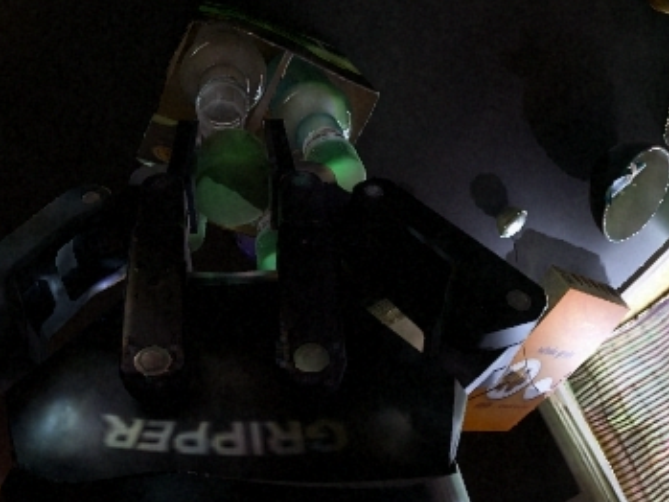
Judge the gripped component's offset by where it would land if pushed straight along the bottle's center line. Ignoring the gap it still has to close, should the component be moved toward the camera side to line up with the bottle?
Yes
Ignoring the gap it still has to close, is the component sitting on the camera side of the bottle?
No
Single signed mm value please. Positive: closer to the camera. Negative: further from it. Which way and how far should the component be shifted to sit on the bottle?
1.9
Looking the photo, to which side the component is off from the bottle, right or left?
Right
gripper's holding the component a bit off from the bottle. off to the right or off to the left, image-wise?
to the right
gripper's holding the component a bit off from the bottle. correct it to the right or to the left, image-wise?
to the left
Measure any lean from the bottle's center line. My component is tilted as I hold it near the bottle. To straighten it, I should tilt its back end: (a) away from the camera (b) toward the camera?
b
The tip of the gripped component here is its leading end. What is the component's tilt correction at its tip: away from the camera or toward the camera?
The tip needs 4° away from the camera.
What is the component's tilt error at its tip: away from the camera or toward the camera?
The tip is off by 4° toward the camera.
